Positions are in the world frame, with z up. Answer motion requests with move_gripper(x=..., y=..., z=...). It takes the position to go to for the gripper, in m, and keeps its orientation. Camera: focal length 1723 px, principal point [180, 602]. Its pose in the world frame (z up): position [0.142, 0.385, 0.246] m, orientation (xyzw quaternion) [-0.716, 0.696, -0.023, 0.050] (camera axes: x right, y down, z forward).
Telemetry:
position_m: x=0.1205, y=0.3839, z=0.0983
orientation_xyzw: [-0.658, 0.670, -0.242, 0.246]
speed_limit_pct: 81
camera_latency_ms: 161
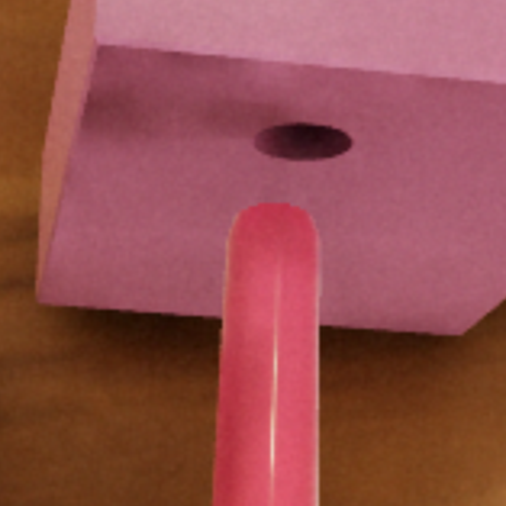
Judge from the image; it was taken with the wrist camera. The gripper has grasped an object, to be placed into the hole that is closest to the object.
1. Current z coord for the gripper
0.0983 m
